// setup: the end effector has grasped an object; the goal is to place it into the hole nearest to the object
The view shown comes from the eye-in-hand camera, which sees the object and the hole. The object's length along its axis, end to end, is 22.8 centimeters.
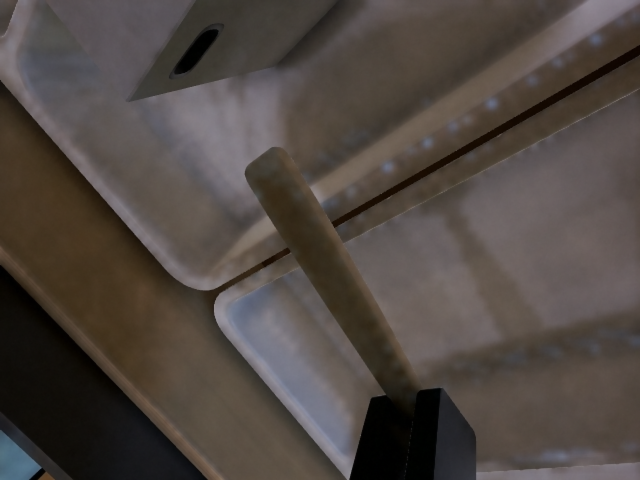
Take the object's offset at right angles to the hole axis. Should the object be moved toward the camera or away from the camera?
away from the camera

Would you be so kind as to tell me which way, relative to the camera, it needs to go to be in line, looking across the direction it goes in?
Away from the camera

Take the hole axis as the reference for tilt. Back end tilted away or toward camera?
toward

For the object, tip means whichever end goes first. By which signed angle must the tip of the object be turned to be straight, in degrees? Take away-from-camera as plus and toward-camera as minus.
-2°
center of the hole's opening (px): (195, 52)
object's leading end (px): (260, 156)
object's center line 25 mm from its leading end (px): (310, 238)
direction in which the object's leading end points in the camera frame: [-0.51, -0.84, -0.16]
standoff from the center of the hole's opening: 31 mm
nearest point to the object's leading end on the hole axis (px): (268, 152)
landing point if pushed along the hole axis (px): (179, 46)
